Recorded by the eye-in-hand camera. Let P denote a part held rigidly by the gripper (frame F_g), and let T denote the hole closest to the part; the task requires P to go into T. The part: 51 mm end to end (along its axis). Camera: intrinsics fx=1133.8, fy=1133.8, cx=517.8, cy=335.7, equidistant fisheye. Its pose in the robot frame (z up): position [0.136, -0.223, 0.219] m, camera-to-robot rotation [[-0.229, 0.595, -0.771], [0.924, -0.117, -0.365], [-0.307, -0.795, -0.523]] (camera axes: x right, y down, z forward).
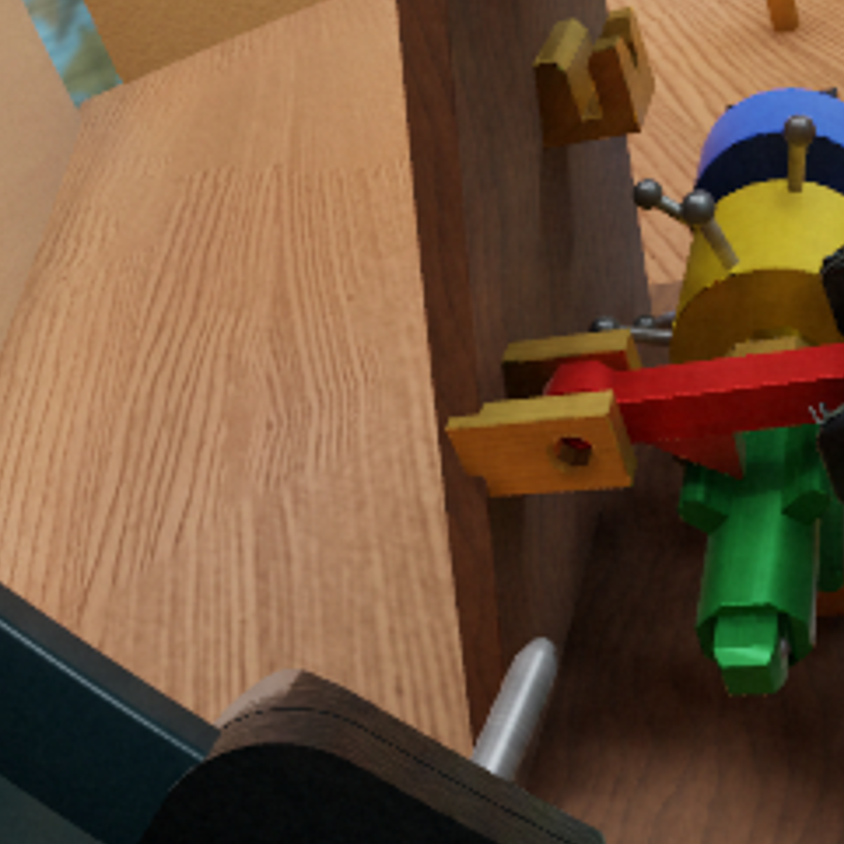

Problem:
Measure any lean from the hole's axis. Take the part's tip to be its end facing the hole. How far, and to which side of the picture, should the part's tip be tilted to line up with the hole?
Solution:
6° to the left
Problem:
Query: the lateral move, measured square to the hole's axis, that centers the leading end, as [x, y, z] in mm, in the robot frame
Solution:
[0.0, -4.4, -1.0]
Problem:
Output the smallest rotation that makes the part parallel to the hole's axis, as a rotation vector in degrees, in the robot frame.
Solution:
[0, 2, 5]
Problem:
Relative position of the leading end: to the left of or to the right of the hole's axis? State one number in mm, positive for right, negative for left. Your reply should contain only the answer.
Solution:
+3
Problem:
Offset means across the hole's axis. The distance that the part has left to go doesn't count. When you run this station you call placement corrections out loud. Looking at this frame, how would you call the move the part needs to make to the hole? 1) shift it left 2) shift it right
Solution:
1
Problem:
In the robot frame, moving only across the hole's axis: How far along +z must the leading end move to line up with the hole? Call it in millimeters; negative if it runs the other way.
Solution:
-1
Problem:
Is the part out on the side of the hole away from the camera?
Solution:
No
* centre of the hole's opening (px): [572, 455]
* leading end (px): [544, 643]
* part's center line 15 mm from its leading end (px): [507, 731]
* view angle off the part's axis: 55°
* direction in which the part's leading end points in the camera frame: [0.33, -0.57, 0.75]
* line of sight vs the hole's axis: 44°
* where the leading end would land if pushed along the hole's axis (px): [597, 448]
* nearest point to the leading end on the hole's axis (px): [516, 648]
